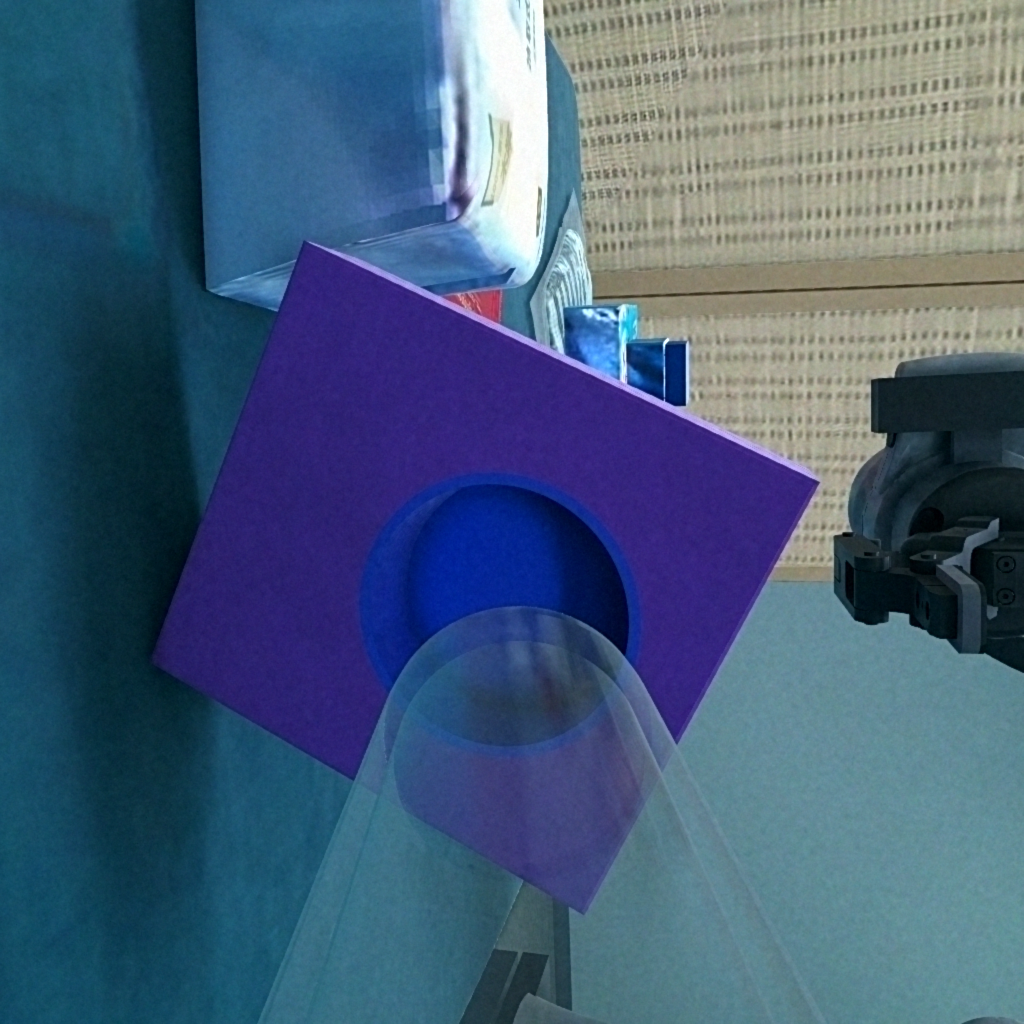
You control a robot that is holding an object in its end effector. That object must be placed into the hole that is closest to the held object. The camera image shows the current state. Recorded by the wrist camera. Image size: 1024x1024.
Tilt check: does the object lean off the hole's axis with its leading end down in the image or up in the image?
down
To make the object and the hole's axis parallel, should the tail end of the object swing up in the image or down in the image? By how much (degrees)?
2° down
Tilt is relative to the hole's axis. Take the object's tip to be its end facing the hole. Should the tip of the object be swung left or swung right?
It should be swung right.
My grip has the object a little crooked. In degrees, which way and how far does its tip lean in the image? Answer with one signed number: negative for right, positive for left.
15°
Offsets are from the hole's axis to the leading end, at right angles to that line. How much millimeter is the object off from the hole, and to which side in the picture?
8 mm to the right
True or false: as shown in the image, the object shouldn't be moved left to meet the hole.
False
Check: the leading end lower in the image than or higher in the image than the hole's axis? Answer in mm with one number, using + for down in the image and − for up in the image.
27
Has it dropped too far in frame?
Yes
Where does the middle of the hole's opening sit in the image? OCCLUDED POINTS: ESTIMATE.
[494, 617]
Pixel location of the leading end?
[517, 736]
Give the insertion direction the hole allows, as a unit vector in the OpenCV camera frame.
[0.25, -0.14, 0.96]
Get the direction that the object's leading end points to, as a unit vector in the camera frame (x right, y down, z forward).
[-0.01, -0.11, 0.99]
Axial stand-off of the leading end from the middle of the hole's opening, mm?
9 mm
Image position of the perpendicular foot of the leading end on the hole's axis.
[485, 626]
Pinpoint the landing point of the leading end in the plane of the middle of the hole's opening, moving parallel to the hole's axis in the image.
[525, 724]
